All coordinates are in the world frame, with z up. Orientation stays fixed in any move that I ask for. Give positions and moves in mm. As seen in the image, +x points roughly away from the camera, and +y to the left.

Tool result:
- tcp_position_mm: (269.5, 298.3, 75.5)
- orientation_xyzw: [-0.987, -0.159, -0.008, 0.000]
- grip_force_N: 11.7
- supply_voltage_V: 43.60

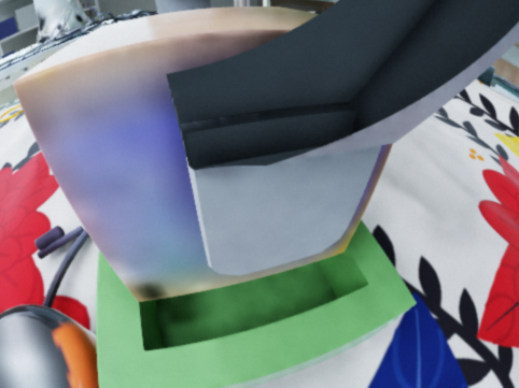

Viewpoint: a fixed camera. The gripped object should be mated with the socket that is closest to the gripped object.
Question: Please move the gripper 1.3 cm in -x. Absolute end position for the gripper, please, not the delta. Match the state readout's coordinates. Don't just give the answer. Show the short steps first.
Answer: Now at (269.5, 298.3, 75.5)
Move by (-13.0, 0.0, 0.0)
x: 269.5 - 13.0 = 256.5
y: 298.3 + 0.0 = 298.3
z: 75.5 + 0.0 = 75.5
Answer: (256.5, 298.3, 75.5)

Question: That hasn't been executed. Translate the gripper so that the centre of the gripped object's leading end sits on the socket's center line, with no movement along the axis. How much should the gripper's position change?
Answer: (-9.1, -4.1, 0.0)
